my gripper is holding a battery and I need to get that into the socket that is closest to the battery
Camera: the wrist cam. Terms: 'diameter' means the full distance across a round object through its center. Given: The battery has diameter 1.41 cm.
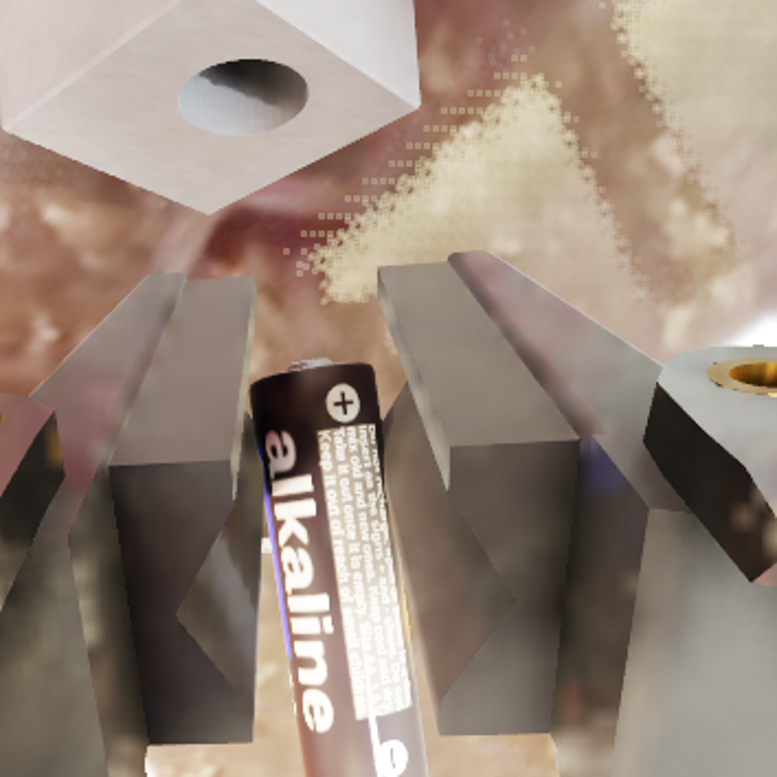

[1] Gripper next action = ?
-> Swing the battery's back end 4.7 deg left and 9.8 deg closer to the camera, pivoting on its leading end. Shift the battery 5.5 mm left and 0.7 mm closer to the camera. Then guide it straight in.
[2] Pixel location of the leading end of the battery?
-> [308, 362]
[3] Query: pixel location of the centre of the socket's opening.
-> [243, 99]
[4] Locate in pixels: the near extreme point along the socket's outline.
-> [239, 59]
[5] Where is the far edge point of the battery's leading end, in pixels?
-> [306, 370]
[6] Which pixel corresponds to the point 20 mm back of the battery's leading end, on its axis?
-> [333, 540]
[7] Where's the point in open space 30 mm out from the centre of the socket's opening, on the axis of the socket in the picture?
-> [258, 358]
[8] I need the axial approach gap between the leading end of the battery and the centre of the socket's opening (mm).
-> 30.7
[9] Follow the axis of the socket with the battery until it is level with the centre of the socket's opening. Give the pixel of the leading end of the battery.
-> [291, 98]
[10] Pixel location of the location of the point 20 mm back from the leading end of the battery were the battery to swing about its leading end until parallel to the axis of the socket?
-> [319, 540]
